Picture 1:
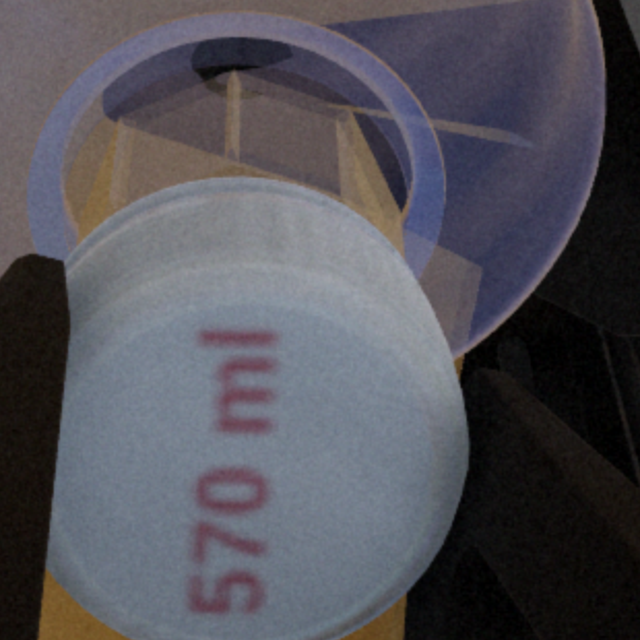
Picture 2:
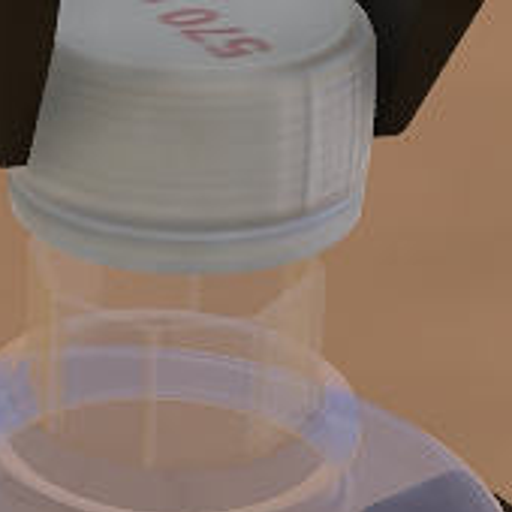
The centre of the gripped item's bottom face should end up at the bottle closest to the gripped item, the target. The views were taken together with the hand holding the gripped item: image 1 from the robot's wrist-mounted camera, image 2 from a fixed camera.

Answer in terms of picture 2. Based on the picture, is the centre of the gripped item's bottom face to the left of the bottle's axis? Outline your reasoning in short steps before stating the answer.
Leading end at (186, 205), bottle at (175, 255)
Gap along the axis ≈ 6.2 mm
Pushed straight on, it lands at (183, 264)
Its miss has a component of 8.3 px to the right
Scale that way ≈ 10.87 px/mm
Offset = 8.3 / 10.87 = 0.8 mm
Answer: No
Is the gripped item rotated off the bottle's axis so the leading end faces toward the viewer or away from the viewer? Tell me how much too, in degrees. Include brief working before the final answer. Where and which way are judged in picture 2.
Leading end at (186, 205)
10 mm back along its center line: (188, 102)
If it were straight, that would be at (190, 108)
The difference has a component of 6.2 px away from the viewer
At about 5.31 px/mm, that's 6.2 / 5.31 = 1.2 mm
Its rear end leans asin(1.2 / 10) = 7° that way, so its leading end points toward the viewer
Answer: Toward, 7°
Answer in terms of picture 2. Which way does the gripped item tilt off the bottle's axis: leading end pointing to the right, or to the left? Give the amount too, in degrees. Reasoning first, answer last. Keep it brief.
Leading end at (186, 205)
10 mm back along its center line: (188, 102)
If it were straight, that would be at (190, 108)
The difference has a component of 2.0 px to the left
At about 11.19 px/mm, that's 2.0 / 11.19 = 0.2 mm
Its rear end leans asin(0.2 / 10) = 1° that way, so its leading end points to the right
Answer: Right, 1°
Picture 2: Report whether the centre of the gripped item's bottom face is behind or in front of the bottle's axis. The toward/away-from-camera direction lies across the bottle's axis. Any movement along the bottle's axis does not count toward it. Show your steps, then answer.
Picture 2: leading end at (186, 205), bottle at (175, 255)
Picture 1: leading end at (233, 360), bottle at (237, 300)
Let g be the gap along the axis, d the offset away from picture 2's camera, and s the offset to the right in picture 2
s ≈ 0.8 mm
In picture 2 it looks 4.5 mm out along the axis: 0.86 g + 0.51 d = 4.5
In picture 1 it looks 4.7 mm out along the axis: 0.52 g - 0.72 d + 0.47 s = 4.7
Solving: g = 6.2 mm, d = -1.6 mm
Answer: In front
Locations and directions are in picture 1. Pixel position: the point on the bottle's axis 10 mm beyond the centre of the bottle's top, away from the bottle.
(236, 367)
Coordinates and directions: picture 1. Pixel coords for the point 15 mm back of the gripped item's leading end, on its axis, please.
(241, 453)
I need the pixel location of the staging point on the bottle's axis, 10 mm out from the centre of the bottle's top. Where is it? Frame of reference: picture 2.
(179, 159)
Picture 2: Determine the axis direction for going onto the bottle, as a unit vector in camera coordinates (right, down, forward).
[-0.05, 0.81, 0.58]
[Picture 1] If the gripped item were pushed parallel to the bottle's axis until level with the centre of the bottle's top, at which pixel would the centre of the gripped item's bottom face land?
(234, 319)
